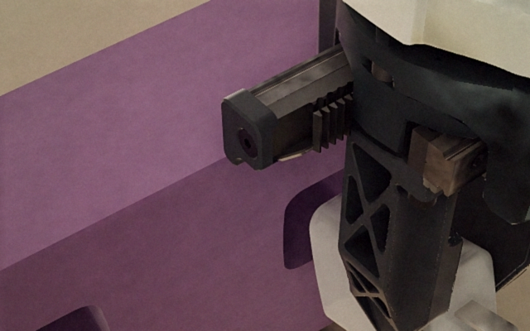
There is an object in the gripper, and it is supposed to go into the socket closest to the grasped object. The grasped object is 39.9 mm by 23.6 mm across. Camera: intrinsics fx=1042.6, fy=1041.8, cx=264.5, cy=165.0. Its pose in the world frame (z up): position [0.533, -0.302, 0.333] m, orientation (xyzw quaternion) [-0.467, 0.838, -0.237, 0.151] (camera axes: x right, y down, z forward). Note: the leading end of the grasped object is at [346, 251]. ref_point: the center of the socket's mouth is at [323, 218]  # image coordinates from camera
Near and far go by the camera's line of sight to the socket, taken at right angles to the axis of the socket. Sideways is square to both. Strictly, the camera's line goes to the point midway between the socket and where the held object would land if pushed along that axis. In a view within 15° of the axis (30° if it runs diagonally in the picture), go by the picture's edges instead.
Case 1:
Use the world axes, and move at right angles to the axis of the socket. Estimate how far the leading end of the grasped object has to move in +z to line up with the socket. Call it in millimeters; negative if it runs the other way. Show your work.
Move right ≈ 0.2 mm, along [0.00, -0.95, 0.31]
Move away from the camera ≈ -4.1 mm, along [0.00, -0.31, -0.95]
z: 0.2 × 0.31 + -4.1 × -0.95 = 4.0 mm
=> 4.0
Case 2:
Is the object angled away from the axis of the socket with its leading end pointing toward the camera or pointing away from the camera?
Away
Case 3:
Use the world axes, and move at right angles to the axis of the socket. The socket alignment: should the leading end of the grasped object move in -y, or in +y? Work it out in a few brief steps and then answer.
Move right ≈ 0.2 mm, along [0.00, -0.95, 0.31]
Move away from the camera ≈ -4.1 mm, along [0.00, -0.31, -0.95]
y: 0.2 × -0.95 + -4.1 × -0.31 = 1.1 mm
=> +y
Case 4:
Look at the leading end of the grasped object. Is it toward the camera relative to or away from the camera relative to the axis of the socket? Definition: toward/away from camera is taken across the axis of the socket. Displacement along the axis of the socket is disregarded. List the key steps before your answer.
Leading end at [346, 251], socket at [323, 218]
Gap along the axis ≈ 10.4 mm
Pushed straight in, it lands at [326, 223]
Its miss has a component of 5.9 px away from the camera
Scale that way ≈ 1.45 px/mm
Offset = 5.9 / 1.45 = 4.1 mm
=> Away
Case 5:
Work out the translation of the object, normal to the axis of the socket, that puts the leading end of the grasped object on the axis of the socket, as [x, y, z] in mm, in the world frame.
[0.0, 1.0, 3.9]
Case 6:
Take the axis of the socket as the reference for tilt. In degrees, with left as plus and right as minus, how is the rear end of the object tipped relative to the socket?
-16°
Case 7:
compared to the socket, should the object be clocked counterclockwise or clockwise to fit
counterclockwise
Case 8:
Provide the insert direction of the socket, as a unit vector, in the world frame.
[1.00, 0.00, 0.00]
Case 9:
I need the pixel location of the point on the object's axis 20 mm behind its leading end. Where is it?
[395, 282]
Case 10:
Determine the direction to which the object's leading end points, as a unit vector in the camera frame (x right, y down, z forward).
[-0.60, -0.36, 0.72]
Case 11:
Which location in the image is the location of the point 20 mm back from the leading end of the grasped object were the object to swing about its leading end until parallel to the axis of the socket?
[387, 307]
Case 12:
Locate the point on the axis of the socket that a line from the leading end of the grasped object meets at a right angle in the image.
[344, 246]
